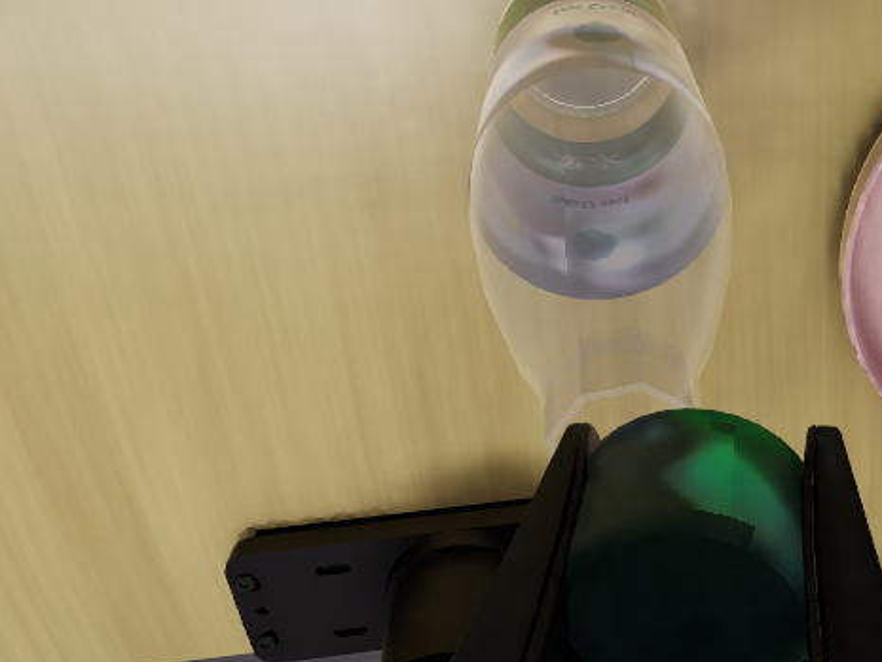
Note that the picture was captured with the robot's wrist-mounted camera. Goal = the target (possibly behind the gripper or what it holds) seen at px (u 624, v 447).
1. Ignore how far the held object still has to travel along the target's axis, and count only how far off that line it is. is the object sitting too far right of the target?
yes

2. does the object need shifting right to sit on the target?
no

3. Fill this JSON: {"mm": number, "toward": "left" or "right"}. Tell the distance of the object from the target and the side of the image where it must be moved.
{"mm": 9, "toward": "left"}

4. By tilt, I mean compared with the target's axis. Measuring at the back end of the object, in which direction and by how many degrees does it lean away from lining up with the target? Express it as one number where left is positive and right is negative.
+11°

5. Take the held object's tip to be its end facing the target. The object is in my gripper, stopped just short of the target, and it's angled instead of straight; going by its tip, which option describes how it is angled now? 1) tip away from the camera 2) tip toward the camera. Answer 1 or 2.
1

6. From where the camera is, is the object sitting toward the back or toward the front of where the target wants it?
front

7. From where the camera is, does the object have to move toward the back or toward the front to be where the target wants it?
back
